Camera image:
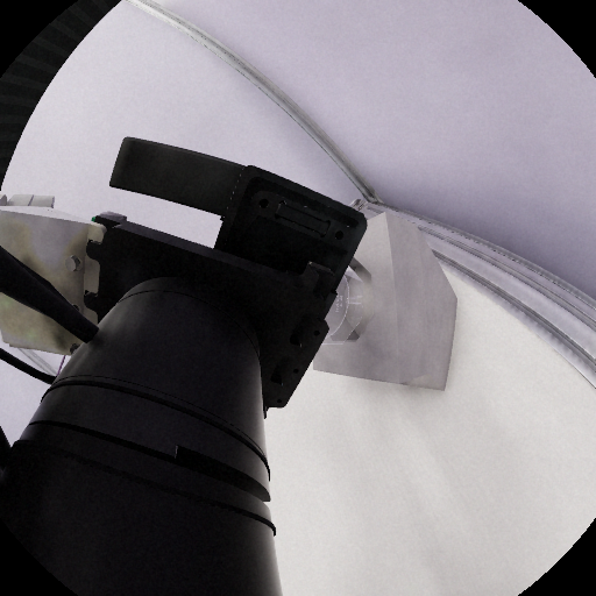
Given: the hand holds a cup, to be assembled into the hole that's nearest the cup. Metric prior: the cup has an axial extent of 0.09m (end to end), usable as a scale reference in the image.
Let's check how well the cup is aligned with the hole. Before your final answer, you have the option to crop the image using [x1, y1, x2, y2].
[290, 220, 460, 390]
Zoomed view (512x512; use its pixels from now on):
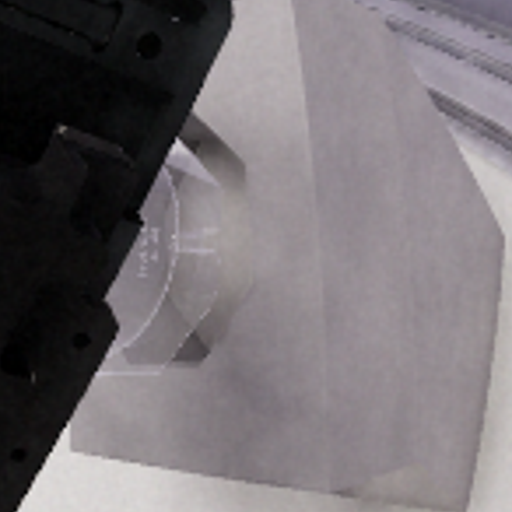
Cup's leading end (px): (135, 255)
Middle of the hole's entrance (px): (157, 239)
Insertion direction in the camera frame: [0.86, 0.03, 0.51]
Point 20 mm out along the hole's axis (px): (99, 237)
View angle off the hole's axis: 49.7°
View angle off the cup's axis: 51.3°
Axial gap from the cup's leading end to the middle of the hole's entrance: 14.5 mm
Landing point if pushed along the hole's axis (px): (177, 256)
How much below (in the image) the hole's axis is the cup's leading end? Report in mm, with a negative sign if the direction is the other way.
4.5
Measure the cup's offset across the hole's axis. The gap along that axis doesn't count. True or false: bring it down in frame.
False
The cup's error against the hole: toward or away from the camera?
Toward
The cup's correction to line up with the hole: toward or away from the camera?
Away
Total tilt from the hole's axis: 8.9°
